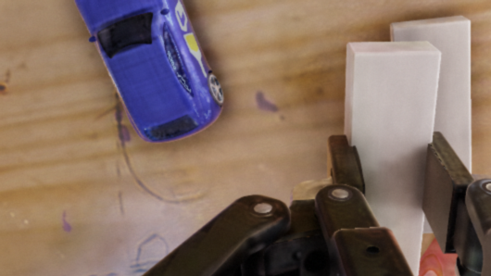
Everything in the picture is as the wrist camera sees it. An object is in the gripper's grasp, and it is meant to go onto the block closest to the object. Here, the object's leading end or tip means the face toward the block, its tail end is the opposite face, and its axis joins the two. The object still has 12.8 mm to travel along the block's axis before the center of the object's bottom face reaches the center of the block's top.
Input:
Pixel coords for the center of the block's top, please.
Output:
(434, 136)

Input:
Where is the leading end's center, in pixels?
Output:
(380, 157)

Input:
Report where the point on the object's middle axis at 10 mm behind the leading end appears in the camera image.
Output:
(386, 169)

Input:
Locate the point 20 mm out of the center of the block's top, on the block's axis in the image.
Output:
(442, 155)

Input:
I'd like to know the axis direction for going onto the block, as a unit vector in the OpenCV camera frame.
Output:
[0.11, -0.36, 0.93]

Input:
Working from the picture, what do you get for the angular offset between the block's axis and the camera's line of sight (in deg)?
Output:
19 degrees

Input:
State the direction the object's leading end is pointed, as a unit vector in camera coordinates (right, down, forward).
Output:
[-0.03, -0.41, 0.91]

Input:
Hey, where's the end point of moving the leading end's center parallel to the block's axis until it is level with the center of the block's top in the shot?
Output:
(379, 144)

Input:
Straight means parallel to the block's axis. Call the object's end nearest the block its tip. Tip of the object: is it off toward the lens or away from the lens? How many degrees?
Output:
Toward the lens, 6°

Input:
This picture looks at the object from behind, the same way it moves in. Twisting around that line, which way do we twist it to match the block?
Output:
Counterclockwise.

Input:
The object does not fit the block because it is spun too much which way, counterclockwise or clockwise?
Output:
clockwise

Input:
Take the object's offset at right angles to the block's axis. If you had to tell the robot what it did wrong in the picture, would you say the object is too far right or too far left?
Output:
I'd say it's too far left.
